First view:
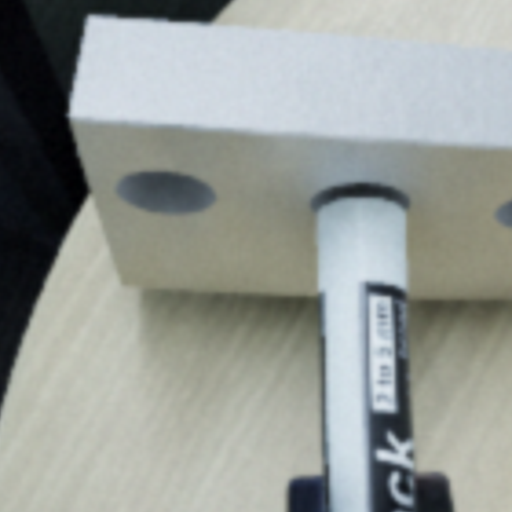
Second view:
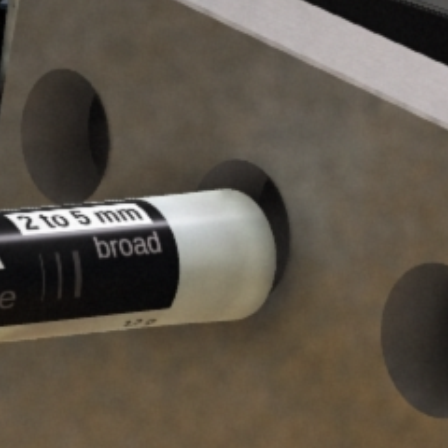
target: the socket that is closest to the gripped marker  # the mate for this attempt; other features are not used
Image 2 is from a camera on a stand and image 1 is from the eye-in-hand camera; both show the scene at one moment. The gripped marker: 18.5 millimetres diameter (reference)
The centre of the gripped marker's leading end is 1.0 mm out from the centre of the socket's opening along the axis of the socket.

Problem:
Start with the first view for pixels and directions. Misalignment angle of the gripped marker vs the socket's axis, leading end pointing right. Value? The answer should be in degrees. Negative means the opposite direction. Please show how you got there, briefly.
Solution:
Leading end at (361, 214)
50 mm back along its center line: (368, 456)
If it were straight, that would be at (371, 456)
The difference has a component of 3.1 px left
At about 5.33 px/mm, that's 3.1 / 5.33 = 0.6 mm
Its back end leans asin(0.6 / 50) = 1° that way, so its leading end points right
Final answer: 1

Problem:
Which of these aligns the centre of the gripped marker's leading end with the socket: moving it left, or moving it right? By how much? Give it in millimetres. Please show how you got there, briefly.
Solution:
Leading end at (361, 214), socket at (360, 204)
Gap along the axis ≈ 1.0 mm
Pushed straight in, it lands at (361, 210)
Its miss has a component of 1.0 px right
Scale that way ≈ 4.82 px/mm
Offset = 1.0 / 4.82 = 0.2 mm
Final answer: left, 0.2 mm

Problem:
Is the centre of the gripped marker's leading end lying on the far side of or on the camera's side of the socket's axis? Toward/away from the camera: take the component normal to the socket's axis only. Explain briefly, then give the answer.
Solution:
The first view: leading end at (361, 214), socket at (360, 204)
The second view: leading end at (233, 254), socket at (238, 232)
Let g be the gap along the axis, d the offset away from the first view's camera, and s the offset to the right in the first view
s ≈ 0.2 mm
In the first view it looks 2.1 mm out along the axis: 0.91 g + 0.41 d = 2.1
In the second view it looks 2.9 mm across the axis (down is positive): 0.96 d + 0.27 s = 2.9
Solving: g = 1.0 mm, d = 3.0 mm
Final answer: far side

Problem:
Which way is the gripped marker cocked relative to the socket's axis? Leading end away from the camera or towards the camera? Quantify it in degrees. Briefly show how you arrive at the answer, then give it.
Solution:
If it were straight, the gripped marker would be seen about 67° from end-on
It's seen about 66° from end-on
Its back end leans 67 - 66 = 1° towards the camera, so its leading end points away from the camera
Final answer: away, 1 degree
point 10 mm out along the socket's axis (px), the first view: (361, 250)
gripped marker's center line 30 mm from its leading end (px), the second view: (68, 269)
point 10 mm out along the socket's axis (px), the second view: (186, 238)
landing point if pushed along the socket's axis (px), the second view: (238, 253)
